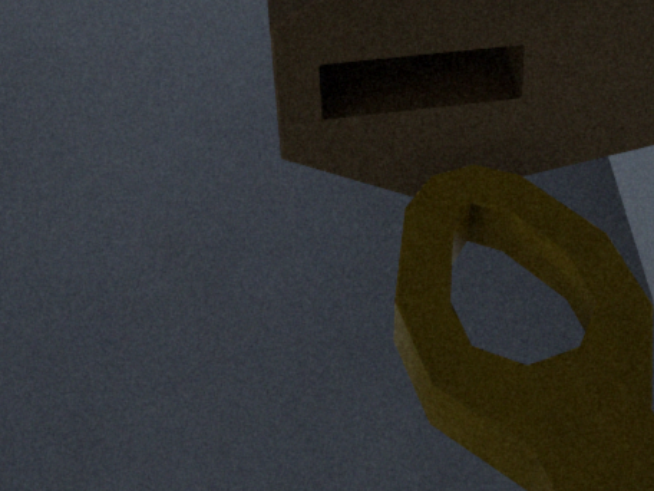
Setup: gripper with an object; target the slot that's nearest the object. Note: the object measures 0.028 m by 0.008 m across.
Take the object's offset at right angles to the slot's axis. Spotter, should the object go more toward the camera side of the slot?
No
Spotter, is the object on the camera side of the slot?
Yes
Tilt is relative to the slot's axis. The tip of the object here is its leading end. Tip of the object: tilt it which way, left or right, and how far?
12° to the right
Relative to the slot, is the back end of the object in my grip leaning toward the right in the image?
Yes
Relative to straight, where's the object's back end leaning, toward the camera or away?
It's leaning away from the camera.
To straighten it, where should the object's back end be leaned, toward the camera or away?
It should be leaned toward the camera.
